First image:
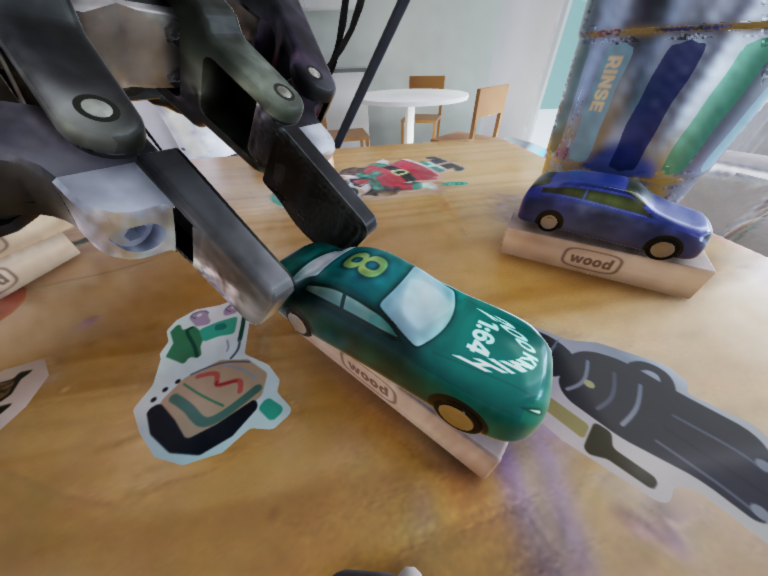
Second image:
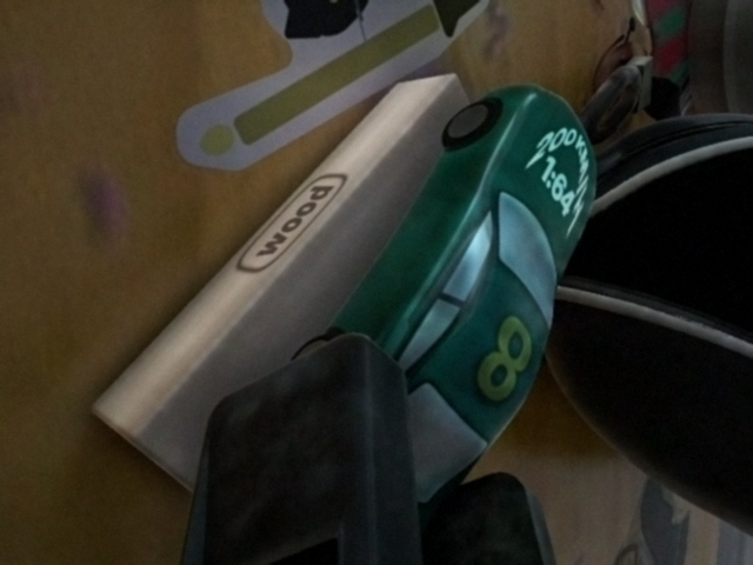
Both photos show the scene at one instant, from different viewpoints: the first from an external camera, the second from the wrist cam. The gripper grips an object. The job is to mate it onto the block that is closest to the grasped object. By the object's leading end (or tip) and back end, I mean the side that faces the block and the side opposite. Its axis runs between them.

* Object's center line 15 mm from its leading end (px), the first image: [392, 295]
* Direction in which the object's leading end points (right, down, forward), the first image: [0.00, 0.77, 0.64]
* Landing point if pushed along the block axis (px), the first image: [390, 350]
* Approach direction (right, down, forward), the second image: [-0.68, -0.11, 0.73]
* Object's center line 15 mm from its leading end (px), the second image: [496, 304]
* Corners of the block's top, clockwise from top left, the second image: [456, 69], [509, 185], [250, 540], [124, 440]
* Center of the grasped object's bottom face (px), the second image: [417, 293]
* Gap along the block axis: 6.4 mm
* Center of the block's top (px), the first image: [392, 335]
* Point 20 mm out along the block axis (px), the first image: [392, 285]

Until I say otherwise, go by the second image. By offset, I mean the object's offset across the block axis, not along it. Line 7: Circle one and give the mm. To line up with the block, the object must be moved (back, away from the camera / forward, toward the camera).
Forward, toward the camera, 5.5 mm

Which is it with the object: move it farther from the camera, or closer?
Move it closer to the camera, 5.5 mm.

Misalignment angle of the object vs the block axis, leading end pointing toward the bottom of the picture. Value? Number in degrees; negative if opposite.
+1

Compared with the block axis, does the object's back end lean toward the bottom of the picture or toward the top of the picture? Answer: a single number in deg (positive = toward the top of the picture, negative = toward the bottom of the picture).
+1
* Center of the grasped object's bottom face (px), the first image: [390, 336]

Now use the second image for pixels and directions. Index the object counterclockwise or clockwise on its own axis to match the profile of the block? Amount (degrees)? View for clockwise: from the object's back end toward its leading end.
Clockwise, 6 degrees

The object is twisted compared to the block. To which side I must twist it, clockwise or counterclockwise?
Clockwise

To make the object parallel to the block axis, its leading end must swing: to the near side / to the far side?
Near side
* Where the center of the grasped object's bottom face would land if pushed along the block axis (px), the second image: [388, 288]
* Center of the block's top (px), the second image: [363, 282]
